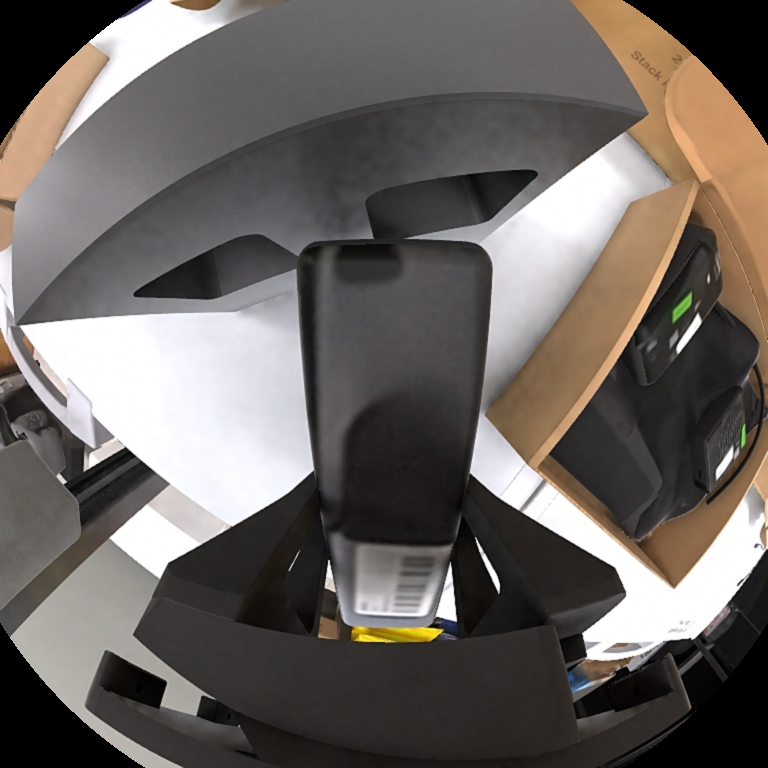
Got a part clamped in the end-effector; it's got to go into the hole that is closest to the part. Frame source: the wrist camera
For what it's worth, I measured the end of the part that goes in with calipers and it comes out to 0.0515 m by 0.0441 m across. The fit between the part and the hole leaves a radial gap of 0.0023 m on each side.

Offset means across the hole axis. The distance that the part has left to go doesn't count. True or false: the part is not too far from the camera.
True
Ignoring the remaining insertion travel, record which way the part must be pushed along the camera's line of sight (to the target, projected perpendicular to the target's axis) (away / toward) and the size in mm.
Away, 15.1 mm
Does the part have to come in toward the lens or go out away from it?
out
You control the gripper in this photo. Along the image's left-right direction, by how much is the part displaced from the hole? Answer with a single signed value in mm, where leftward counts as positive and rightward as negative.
+17.6 mm
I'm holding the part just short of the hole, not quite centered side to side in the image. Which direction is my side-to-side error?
Leftward.
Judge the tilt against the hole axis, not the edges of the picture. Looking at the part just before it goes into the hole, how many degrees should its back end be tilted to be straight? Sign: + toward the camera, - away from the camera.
+7°
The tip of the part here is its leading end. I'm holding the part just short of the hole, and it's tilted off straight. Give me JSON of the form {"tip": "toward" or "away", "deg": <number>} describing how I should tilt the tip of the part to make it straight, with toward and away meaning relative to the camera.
{"tip": "away", "deg": 7}
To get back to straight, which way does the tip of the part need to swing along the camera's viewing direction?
Away from the camera
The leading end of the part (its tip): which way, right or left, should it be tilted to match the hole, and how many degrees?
Left, 15°
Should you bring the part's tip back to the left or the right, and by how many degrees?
The left, 15°
